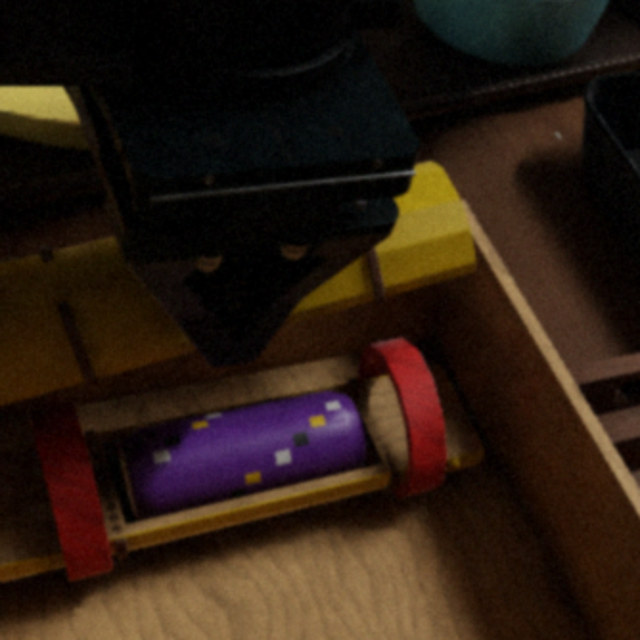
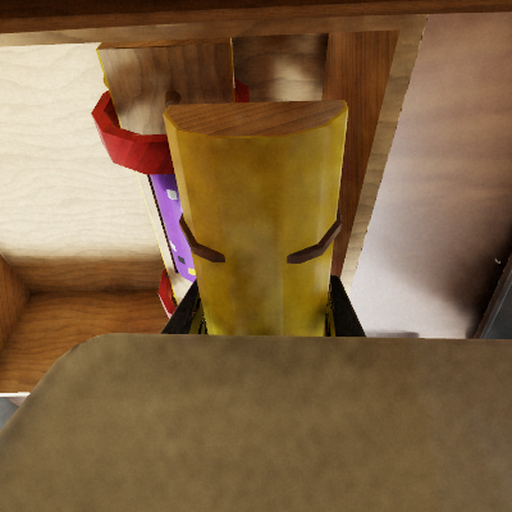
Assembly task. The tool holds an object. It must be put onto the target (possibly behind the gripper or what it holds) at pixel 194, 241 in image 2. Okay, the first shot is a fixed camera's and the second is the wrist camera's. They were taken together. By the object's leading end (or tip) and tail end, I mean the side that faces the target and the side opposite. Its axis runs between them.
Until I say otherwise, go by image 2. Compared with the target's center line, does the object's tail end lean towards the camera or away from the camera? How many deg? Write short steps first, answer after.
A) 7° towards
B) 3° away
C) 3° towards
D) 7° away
Leading end at (264, 307)
10 mm back along its center line: (263, 331)
If it were straight, that would be at (265, 333)
The difference has a component of 1.8 px towards the camera
At about 1.46 px/mm, that's 1.8 / 1.46 = 1.2 mm
Its tail end leans asin(1.2 / 10) = 7° that way, so its leading end points away from the camera
Answer: A
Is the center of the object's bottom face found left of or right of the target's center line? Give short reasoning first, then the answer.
Leading end at (264, 307), target at (194, 241)
Gap along the axis ≈ 32.3 mm
Pushed straight on, it lands at (261, 240)
Its miss has a component of 66.8 px right
Scale that way ≈ 2.35 px/mm
Offset = 66.8 / 2.35 = 28.4 mm
Answer: right
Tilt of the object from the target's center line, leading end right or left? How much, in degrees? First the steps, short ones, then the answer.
Leading end at (264, 307)
10 mm back along its center line: (263, 331)
If it were straight, that would be at (265, 333)
The difference has a component of 2.9 px left
At about 2.92 px/mm, that's 2.9 / 2.92 = 1.0 mm
Its tail end leans asin(1.0 / 10) = 6° that way, so its leading end points right
Answer: right, 6°
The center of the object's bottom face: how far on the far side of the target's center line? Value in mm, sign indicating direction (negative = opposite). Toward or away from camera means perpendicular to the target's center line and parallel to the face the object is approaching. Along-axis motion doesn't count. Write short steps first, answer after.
Image 2: leading end at (264, 307), target at (194, 241)
Image 1: leading end at (220, 287), target at (245, 424)
Let g be the gap along the axis, d the offset away from image 2's camera, and s the offset to the right in image 2
s ≈ 28.4 mm
In image 2 it looks 20.6 mm out along the axis: 0.75 g + 0.65 d - 0.08 s = 20.6
In image 1 it looks -6.5 mm across the axis (right is positive): 0.99 d - 0.15 s = -6.5
Solving: g = 32.5 mm, d = -2.3 mm
Answer: -2.3
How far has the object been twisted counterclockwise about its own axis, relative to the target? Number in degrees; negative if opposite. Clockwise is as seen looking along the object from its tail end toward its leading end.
1
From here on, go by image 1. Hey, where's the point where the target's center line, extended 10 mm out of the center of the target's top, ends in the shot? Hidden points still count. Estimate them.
(245, 403)
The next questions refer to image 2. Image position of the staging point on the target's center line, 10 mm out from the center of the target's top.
(191, 260)
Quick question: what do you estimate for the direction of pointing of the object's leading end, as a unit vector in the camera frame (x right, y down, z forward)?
[0.08, -0.60, 0.80]
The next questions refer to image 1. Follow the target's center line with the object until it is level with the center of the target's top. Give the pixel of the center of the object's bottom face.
(223, 360)
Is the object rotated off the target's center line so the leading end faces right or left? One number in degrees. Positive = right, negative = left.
6
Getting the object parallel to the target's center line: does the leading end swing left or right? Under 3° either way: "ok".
left
